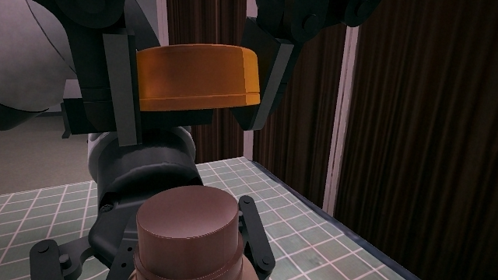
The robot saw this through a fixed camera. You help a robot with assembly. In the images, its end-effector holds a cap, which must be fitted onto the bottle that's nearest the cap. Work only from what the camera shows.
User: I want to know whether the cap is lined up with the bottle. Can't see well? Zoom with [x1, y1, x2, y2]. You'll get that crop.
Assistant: [70, 20, 330, 280]
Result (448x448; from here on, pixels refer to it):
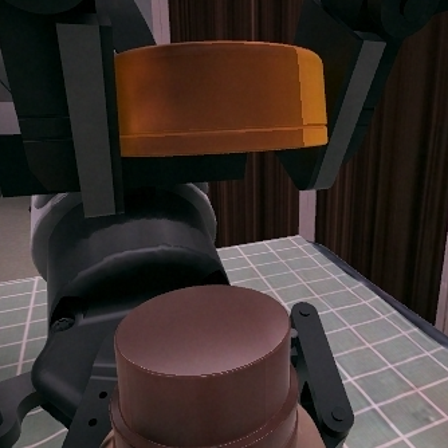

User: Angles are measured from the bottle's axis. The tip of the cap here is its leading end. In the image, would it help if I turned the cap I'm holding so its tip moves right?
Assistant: No

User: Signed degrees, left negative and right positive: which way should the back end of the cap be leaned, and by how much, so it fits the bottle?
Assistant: +3°

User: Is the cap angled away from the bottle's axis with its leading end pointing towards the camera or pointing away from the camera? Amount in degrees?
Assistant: 7° towards

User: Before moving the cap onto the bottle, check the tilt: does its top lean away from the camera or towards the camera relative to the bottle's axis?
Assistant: away

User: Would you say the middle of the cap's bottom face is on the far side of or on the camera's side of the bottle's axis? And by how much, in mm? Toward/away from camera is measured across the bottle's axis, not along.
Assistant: 5.3 mm to the far side

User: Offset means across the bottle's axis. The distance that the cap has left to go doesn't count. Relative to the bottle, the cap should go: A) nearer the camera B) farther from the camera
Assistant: A
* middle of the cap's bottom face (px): (225, 148)
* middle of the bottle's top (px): (206, 321)
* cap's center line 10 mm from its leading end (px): (221, 95)
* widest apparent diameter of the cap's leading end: 213 px
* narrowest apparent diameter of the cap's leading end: 8 px
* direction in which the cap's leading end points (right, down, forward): [0.05, 0.98, 0.18]
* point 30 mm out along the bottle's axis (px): (199, 177)
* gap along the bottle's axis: 34.4 mm
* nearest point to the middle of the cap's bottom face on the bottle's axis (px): (198, 153)
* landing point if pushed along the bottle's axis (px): (229, 306)
